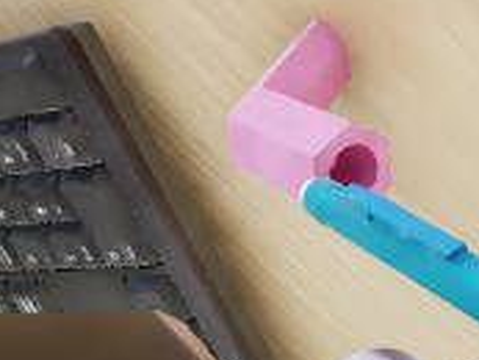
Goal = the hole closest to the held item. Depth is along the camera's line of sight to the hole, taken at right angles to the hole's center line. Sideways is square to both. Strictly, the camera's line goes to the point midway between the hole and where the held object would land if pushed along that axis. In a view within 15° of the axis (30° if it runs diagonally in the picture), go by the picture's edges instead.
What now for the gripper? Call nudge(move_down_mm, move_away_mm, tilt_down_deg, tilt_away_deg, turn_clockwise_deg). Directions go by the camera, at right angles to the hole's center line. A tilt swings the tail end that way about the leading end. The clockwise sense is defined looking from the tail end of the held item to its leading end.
nudge(-7.2, 7.3, -1, 8, 0)

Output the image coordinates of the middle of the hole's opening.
x=353, y=172

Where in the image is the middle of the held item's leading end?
x=313, y=193

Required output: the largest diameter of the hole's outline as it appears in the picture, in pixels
59

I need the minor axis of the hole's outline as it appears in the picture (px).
47

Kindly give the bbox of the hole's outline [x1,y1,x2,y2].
[328, 144, 378, 200]

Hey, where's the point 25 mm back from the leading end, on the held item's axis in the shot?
x=371, y=227

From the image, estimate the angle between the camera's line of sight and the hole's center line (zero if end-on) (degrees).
36.6

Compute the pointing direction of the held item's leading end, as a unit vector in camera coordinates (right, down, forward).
[-0.43, -0.23, 0.87]

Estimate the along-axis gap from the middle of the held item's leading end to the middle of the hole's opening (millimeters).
1.2

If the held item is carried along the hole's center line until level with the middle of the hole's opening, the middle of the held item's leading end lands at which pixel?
x=310, y=192

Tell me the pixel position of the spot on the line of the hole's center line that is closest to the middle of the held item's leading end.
x=357, y=174

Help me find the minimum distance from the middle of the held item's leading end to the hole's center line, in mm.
10.2
